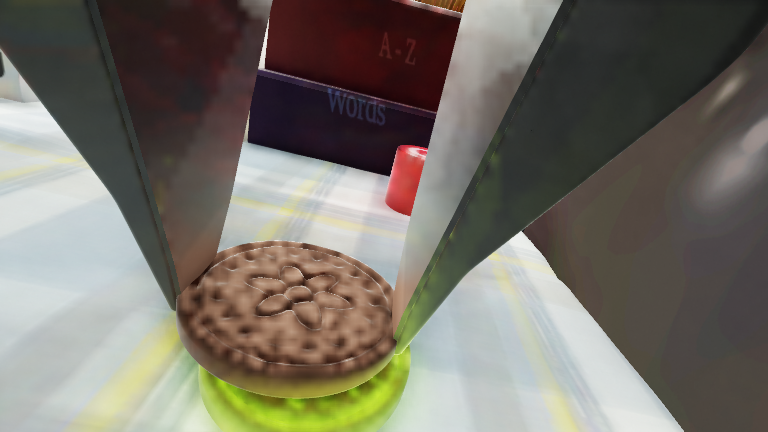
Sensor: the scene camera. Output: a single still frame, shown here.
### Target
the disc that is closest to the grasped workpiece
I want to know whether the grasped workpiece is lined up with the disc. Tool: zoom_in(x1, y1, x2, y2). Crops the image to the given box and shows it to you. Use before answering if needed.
zoom_in(90, 32, 490, 432)
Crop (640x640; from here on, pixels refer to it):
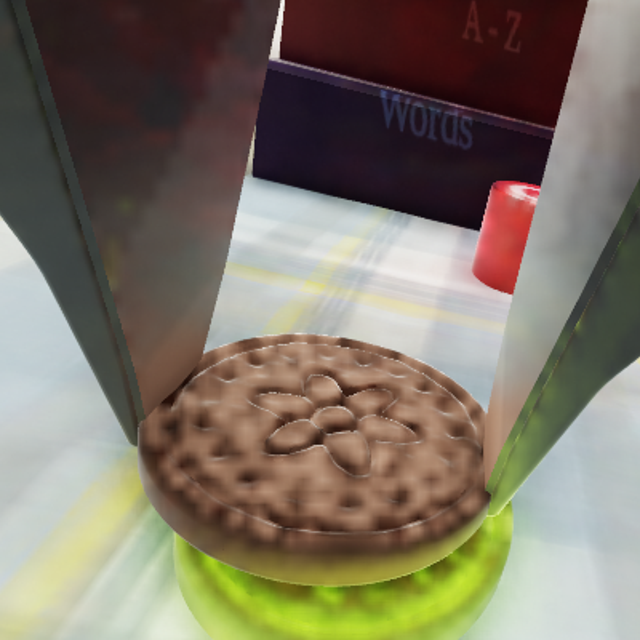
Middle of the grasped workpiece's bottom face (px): [330, 450]
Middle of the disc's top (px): [358, 481]
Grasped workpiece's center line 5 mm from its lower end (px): [335, 422]
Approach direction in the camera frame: [-0.23, 0.89, 0.39]
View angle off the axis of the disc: 47°
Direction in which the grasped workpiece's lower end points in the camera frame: [-0.24, 0.89, 0.39]
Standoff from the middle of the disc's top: 0.0015 m
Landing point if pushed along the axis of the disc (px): [329, 459]
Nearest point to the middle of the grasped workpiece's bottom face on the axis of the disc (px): [360, 472]

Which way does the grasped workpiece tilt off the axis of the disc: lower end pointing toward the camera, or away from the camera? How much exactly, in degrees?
0°

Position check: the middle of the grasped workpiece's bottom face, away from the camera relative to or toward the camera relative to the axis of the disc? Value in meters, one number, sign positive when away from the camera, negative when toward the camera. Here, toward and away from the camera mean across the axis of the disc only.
0.0037

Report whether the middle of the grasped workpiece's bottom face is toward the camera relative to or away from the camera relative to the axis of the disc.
Away

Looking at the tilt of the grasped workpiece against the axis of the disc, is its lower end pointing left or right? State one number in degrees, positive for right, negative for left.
-1

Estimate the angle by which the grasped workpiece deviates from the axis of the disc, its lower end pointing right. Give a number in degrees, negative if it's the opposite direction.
-1
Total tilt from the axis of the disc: 1°
